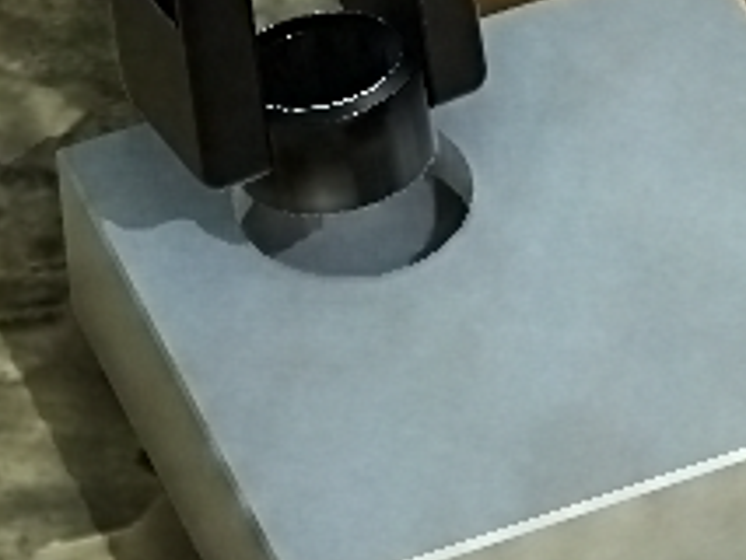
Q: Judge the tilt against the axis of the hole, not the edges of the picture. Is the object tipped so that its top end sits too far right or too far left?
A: left
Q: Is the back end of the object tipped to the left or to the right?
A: left
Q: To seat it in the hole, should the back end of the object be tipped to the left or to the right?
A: right
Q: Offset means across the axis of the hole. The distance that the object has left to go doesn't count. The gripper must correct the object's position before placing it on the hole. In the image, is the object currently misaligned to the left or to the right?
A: To the left
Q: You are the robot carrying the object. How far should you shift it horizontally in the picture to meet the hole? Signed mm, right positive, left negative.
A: +1.4 mm
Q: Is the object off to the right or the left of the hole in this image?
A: The left
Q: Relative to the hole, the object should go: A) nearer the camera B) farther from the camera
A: B
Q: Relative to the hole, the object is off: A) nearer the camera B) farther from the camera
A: A
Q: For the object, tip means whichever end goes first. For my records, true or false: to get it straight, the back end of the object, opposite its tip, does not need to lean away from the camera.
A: True
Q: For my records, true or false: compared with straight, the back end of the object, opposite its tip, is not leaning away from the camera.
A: False
